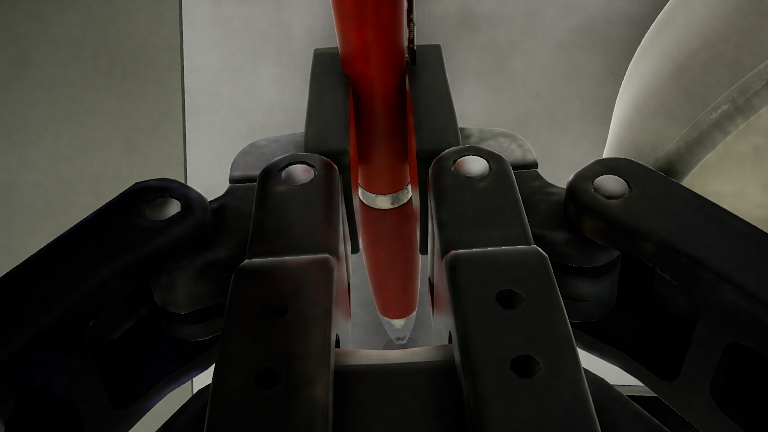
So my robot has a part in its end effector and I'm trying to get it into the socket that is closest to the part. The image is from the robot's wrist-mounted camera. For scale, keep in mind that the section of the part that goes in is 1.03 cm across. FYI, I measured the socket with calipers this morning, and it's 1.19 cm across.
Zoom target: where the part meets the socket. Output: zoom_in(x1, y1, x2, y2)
zoom_in(330, 200, 530, 400)
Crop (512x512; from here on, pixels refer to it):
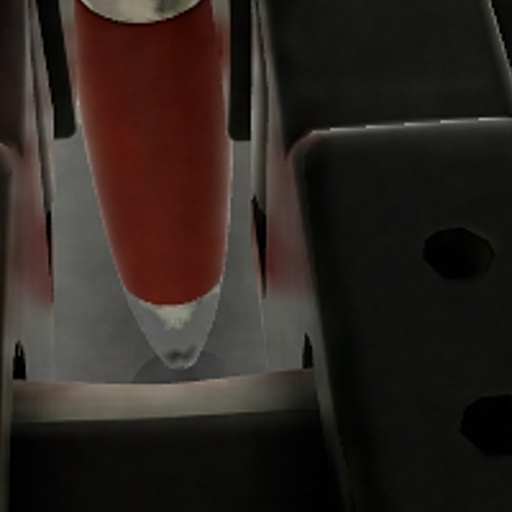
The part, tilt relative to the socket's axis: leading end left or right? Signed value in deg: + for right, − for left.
-1
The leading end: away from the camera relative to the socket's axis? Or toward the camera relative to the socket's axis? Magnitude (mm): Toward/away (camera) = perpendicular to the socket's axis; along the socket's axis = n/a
0 mm
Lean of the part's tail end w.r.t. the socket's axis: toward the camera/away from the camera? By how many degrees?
Away, 6°
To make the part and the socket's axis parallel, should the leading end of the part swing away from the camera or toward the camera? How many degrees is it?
Away, 6°
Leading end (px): (180, 358)
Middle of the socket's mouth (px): (184, 399)
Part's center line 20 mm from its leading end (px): (167, 227)
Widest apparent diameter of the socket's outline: 117 px
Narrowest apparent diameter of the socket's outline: 103 px
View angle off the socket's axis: 29°
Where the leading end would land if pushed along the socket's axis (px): (185, 395)
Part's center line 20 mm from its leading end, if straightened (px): (165, 246)
